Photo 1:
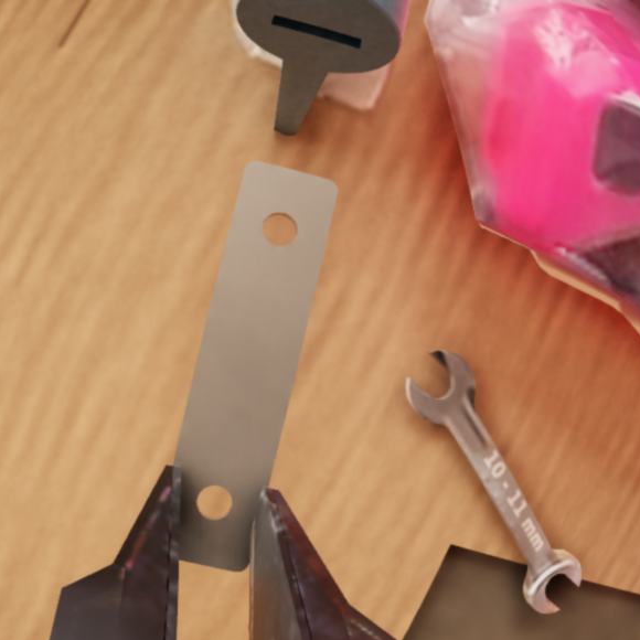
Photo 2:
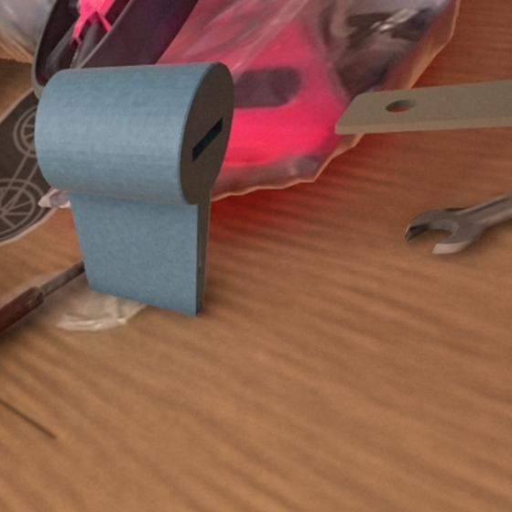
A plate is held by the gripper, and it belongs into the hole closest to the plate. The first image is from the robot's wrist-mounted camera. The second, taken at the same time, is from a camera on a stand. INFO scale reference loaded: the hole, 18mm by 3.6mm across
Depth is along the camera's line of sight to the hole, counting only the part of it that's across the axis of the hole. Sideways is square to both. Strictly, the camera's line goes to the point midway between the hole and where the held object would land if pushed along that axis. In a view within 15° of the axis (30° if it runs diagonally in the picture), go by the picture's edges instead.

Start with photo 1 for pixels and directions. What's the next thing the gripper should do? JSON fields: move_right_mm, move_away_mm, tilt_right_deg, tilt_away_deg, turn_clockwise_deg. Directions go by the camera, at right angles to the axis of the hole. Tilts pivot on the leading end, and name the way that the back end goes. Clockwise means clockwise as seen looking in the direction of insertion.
{"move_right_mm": -2.6, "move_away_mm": 5.2, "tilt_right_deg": -1, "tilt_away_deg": 4, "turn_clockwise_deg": 0}
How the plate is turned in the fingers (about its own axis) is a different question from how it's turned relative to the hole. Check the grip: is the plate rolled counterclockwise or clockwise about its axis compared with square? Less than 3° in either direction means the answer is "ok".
Counterclockwise
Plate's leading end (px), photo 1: (293, 171)
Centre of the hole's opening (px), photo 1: (316, 31)
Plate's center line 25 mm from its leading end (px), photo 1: (259, 311)
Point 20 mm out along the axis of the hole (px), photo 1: (293, 114)
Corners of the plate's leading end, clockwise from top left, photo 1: (248, 158), (339, 182), (337, 185), (247, 161)
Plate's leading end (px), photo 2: (345, 113)
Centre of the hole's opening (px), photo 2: (207, 139)
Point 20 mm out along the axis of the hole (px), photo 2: (281, 142)
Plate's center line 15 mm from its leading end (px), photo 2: (422, 108)
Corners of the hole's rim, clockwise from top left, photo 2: (223, 115), (222, 130), (192, 163), (192, 148)
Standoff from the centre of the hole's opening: 33 mm
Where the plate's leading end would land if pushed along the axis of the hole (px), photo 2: (212, 112)
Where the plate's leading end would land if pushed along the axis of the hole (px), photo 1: (334, 21)
